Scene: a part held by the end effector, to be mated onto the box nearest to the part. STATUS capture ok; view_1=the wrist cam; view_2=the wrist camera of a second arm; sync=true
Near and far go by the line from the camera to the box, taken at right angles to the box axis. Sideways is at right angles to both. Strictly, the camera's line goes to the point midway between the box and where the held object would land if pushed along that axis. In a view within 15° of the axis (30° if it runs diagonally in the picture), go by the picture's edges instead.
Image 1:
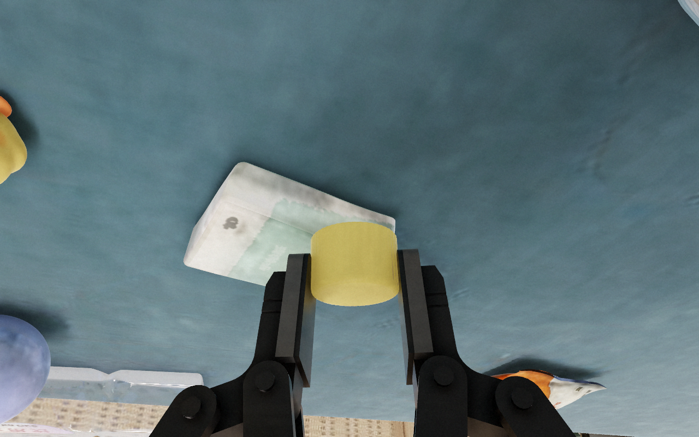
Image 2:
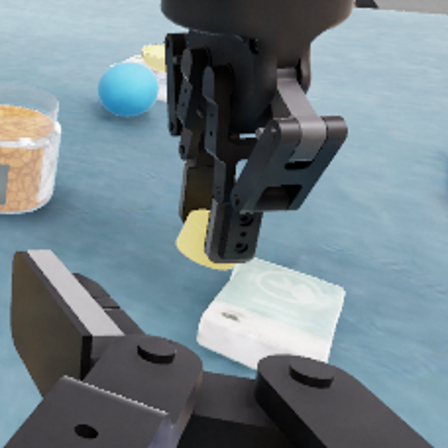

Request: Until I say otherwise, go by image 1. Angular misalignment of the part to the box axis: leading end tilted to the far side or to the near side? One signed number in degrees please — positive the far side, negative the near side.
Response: -10
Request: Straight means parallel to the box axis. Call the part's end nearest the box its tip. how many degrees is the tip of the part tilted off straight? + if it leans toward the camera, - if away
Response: +10°
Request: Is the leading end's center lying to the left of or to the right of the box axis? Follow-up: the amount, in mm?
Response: 24.9 mm right
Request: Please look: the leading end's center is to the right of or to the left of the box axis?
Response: Right
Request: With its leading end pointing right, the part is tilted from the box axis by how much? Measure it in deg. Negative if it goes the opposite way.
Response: -1
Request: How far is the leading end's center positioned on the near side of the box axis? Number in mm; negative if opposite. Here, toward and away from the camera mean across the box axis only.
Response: 29.4
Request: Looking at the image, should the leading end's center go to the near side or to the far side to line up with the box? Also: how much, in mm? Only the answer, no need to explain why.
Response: 29.4 mm to the far side
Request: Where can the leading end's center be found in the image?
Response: (353, 240)
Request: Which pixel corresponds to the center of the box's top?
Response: (286, 263)
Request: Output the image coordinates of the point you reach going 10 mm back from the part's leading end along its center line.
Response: (354, 267)
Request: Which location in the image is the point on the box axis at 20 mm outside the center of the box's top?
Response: (283, 308)
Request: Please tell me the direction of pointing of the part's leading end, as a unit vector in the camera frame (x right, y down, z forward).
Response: [-0.02, -0.89, 0.45]
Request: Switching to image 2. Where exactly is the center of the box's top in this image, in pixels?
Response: (277, 300)
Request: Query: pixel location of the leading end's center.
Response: (204, 253)
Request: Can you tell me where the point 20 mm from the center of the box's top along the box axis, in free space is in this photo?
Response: (288, 268)
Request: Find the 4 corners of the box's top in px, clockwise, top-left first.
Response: (241, 251), (348, 287), (323, 362), (204, 314)
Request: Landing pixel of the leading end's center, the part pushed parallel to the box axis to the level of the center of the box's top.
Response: (201, 264)
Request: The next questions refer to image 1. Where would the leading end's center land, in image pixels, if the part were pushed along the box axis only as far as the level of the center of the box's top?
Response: (353, 222)
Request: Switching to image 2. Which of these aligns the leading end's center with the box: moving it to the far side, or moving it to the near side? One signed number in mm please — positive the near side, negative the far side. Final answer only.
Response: 11.9
